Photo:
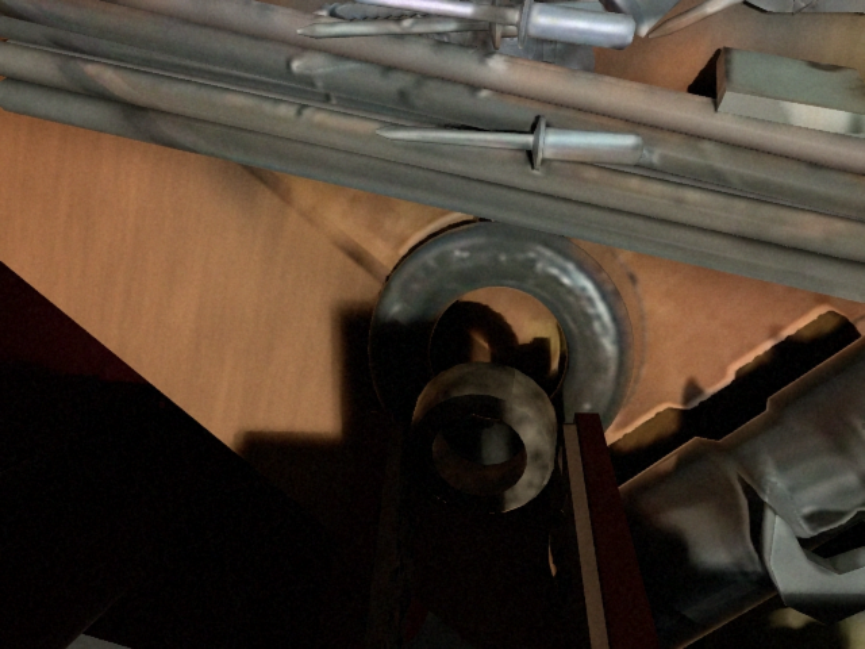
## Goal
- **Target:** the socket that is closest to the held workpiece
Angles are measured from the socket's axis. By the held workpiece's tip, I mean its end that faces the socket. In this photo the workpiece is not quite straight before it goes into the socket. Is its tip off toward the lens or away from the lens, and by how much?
Toward the lens, 10°

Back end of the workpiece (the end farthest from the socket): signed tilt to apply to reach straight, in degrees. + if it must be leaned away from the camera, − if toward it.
-10°

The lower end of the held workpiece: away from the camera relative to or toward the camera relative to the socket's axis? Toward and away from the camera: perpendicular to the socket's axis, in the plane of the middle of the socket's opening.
Away

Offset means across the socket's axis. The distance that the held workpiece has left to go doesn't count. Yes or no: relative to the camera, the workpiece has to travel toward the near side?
Yes
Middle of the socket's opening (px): (495, 360)
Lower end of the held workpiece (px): (484, 427)
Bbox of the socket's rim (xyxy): [409, 273, 584, 443]
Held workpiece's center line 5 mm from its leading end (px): (481, 444)
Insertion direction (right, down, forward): [0.16, -0.18, 0.97]
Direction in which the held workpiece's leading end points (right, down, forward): [0.17, -0.36, 0.92]

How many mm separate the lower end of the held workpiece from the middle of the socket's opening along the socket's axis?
Unclear when looking along the axis: roughly 15 to 28 mm. A side view would help.
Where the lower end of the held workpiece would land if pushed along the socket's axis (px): (492, 390)
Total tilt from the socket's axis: 10°
